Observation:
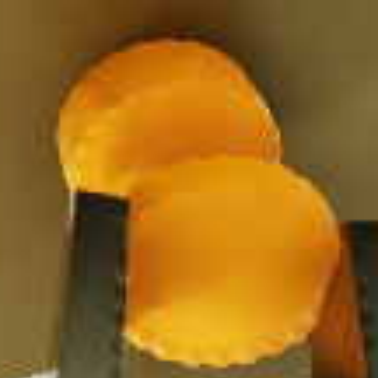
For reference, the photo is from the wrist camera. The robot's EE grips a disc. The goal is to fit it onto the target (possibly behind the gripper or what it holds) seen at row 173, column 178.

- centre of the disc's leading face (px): (218, 248)
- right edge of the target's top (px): (280, 134)
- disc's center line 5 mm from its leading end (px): (221, 273)
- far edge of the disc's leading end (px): (247, 327)
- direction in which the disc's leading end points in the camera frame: [-0.09, -0.54, 0.84]
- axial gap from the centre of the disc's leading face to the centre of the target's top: 16 mm
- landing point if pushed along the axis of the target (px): (190, 174)
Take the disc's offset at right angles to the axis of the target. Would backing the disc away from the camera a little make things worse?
Yes
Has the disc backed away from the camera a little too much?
Yes
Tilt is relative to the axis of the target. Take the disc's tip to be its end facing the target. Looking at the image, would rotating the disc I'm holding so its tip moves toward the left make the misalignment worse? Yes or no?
No
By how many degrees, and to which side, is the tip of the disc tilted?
10° to the right
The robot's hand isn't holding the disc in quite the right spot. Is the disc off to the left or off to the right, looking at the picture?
It's off to the right.
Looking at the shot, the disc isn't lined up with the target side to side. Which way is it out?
Right
